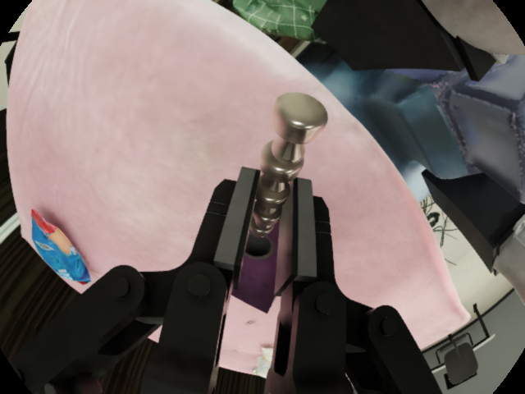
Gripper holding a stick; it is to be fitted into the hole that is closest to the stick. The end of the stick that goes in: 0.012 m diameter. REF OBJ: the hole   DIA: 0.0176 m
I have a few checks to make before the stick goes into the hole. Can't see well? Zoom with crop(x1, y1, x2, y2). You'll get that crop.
crop(210, 120, 350, 260)
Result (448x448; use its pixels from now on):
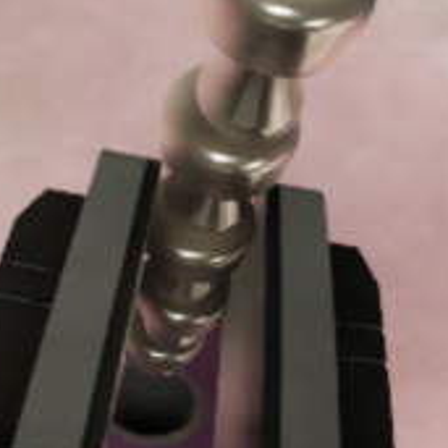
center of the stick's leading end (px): [156, 355]
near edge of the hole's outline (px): [139, 434]
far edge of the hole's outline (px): [154, 366]
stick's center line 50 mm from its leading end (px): [202, 209]
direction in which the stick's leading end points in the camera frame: [-0.11, 0.44, 0.89]
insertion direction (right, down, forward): [-0.17, 0.83, 0.52]
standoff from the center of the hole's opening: 10.3 mm
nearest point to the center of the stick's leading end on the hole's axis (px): [156, 356]
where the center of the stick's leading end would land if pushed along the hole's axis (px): [147, 397]
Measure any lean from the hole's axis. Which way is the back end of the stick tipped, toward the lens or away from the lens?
Toward the lens
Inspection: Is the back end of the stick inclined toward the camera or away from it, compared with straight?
The back end is inclined 31° toward the camera.
